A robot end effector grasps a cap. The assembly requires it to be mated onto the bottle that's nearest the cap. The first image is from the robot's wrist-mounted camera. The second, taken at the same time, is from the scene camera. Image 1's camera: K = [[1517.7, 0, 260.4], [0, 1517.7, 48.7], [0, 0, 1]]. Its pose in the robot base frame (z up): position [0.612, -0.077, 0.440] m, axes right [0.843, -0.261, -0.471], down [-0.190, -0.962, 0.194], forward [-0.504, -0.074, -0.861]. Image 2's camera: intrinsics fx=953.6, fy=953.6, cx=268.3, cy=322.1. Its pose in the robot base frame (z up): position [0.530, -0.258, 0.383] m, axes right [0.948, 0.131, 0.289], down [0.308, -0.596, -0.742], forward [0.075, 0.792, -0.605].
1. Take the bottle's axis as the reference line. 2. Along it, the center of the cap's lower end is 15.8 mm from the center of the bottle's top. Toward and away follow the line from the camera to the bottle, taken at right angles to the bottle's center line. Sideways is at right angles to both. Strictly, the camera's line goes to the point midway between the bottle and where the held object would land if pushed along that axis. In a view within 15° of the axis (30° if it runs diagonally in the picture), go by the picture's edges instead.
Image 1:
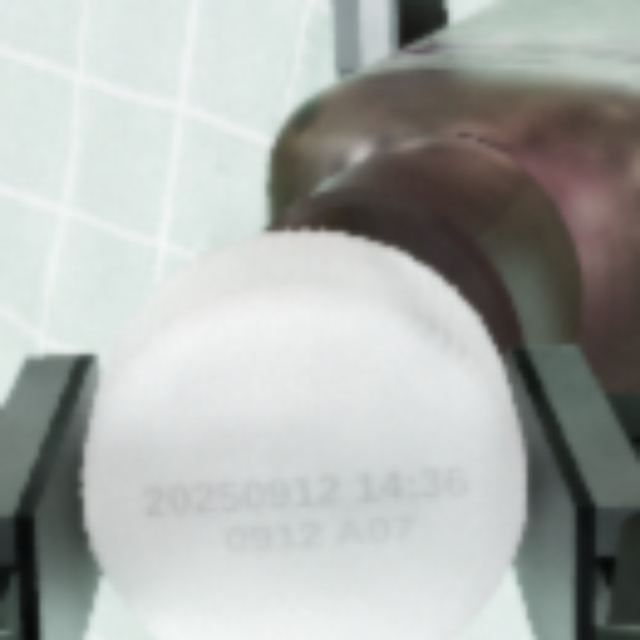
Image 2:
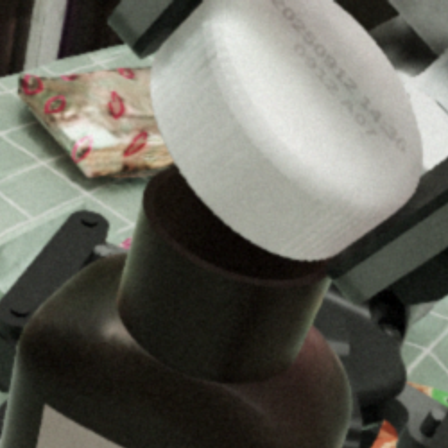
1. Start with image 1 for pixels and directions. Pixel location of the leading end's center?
(302, 421)
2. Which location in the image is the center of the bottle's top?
(373, 341)
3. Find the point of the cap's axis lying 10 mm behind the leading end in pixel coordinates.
(303, 474)
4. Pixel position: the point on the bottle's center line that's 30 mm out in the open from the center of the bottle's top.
(239, 458)
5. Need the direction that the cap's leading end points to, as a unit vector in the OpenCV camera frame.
[0.02, -0.26, 0.97]
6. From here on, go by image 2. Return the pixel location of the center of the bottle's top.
(244, 220)
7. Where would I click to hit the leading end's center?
(261, 142)
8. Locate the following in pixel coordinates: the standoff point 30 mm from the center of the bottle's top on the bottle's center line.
(300, 55)
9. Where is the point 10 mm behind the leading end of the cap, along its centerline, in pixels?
(304, 105)
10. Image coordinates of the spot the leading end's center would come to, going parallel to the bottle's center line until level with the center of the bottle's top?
(234, 225)
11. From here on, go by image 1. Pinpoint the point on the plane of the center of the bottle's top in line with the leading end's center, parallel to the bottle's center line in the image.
(367, 363)
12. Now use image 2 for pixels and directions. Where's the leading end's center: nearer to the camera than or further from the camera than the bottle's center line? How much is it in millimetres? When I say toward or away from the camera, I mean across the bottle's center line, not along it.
2.4 mm nearer
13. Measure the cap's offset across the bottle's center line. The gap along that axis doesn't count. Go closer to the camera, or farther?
Farther.
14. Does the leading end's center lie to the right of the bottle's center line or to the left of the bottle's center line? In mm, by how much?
1.4 mm left
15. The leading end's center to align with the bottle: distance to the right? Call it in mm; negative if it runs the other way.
+1.4
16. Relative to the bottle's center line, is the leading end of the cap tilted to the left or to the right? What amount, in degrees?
25 deg left
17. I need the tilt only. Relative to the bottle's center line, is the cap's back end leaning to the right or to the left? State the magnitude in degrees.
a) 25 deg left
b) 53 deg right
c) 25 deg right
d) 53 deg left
c
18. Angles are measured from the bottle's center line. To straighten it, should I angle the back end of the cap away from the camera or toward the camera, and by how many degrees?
Away from the camera, 11 degrees
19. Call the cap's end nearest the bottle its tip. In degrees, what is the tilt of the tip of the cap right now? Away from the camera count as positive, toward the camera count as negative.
+11°
